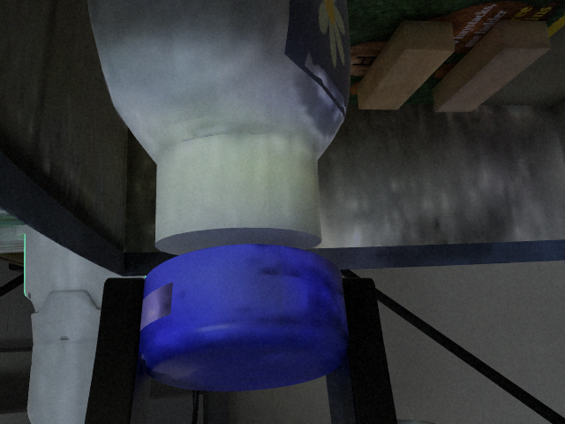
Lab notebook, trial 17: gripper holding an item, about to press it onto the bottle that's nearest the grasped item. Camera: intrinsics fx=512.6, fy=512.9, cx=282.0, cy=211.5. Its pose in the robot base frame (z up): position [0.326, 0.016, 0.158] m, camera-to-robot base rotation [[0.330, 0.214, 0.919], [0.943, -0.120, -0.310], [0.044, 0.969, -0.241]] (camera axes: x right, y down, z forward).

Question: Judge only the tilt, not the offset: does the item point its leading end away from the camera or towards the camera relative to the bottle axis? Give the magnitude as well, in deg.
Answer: away, 17 degrees
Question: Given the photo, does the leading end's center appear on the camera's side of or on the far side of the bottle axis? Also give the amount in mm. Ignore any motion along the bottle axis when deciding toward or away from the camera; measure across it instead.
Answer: camera's side, 6.6 mm
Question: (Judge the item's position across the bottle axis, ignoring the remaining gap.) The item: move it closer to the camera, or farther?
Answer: Farther
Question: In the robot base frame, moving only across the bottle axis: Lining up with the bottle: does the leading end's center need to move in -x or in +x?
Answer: +x
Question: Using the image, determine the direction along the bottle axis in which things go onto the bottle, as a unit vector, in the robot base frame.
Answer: [0.00, 0.00, -1.00]
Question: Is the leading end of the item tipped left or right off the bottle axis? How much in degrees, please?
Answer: 0 degrees
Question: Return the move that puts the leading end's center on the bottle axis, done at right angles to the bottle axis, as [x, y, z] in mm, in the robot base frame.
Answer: [5.8, -3.3, 0.0]
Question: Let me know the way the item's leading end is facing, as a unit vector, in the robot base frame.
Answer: [0.27, -0.11, -0.96]
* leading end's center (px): (243, 285)
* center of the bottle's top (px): (239, 245)
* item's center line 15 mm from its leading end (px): (245, 358)
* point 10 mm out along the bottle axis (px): (240, 290)
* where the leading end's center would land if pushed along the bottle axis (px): (242, 239)
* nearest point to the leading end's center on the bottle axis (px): (240, 288)
